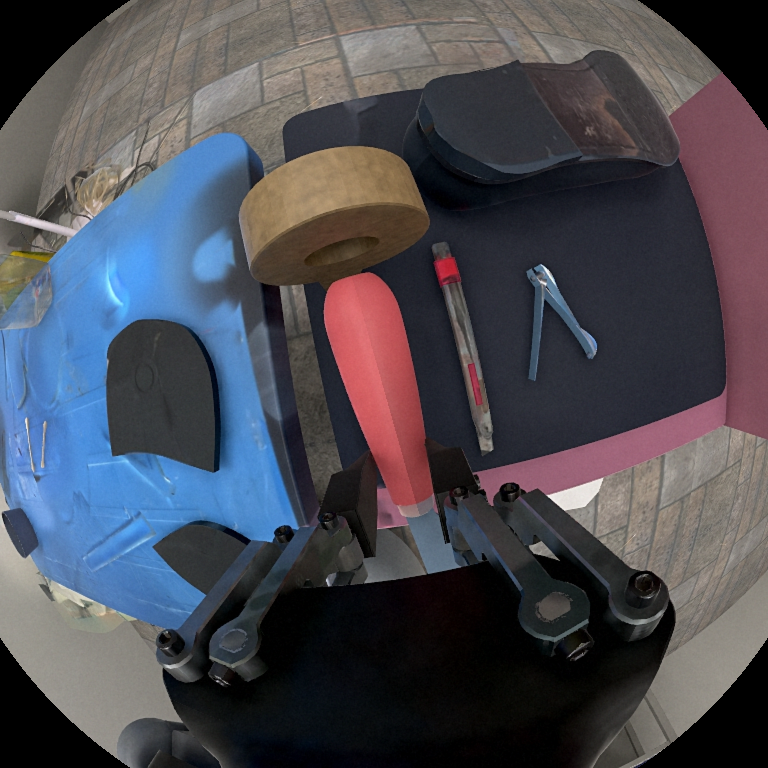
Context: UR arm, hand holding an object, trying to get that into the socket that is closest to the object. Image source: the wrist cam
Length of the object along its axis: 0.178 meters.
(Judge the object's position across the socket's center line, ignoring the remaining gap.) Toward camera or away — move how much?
5 mm toward the camera.
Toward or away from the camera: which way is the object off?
Away from the camera
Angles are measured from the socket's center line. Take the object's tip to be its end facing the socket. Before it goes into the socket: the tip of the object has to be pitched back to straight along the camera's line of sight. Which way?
Away from the lens
